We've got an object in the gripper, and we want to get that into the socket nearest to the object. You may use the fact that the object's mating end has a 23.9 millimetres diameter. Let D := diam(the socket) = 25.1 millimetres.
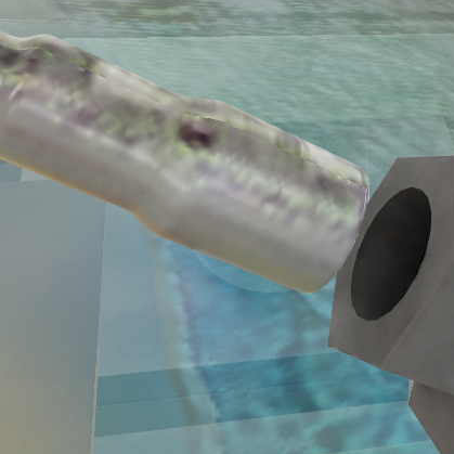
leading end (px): [332, 229]
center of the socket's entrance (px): [389, 252]
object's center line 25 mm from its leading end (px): [204, 173]
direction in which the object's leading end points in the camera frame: [0.81, 0.43, 0.40]
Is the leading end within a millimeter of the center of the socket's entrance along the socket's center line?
no
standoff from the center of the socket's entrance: 11 mm
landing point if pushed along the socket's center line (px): [384, 251]
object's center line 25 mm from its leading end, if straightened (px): [204, 174]
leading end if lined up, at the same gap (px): [337, 230]
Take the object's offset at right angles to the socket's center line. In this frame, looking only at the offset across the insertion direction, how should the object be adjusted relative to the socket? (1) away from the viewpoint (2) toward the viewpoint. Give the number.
2
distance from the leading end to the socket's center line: 2 mm
